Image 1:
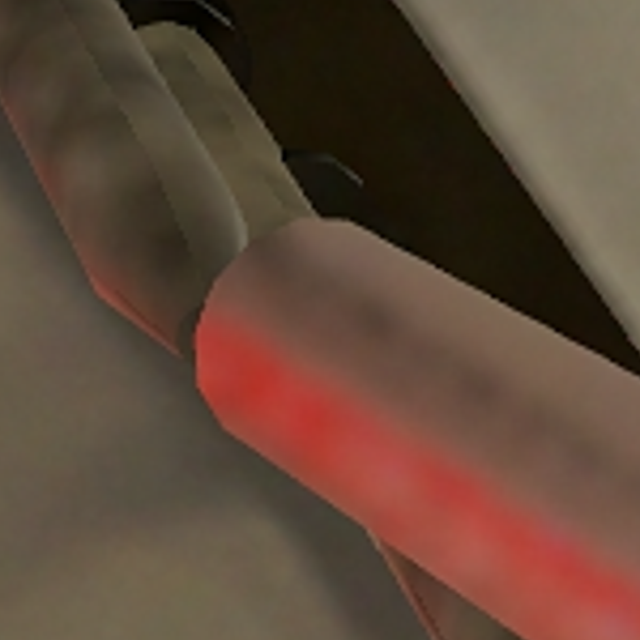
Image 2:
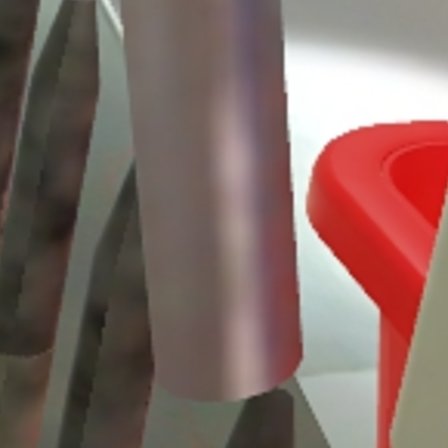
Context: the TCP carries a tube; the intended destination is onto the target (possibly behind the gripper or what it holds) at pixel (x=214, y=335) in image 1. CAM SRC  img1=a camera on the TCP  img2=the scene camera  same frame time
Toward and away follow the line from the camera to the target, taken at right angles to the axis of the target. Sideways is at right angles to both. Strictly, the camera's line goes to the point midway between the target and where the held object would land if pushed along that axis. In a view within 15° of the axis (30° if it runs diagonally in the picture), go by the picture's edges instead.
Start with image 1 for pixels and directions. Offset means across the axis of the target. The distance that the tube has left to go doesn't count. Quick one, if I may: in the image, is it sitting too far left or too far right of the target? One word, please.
right

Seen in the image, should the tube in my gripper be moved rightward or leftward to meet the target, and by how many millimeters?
Leftward, 3.9 mm

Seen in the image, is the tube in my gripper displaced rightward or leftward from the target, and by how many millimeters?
Rightward, 3.9 mm

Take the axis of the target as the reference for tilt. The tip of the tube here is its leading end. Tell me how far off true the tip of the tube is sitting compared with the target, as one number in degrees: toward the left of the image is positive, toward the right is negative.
14°

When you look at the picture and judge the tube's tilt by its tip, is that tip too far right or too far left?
The tip is too far left.

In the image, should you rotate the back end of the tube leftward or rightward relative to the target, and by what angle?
Leftward, 14°
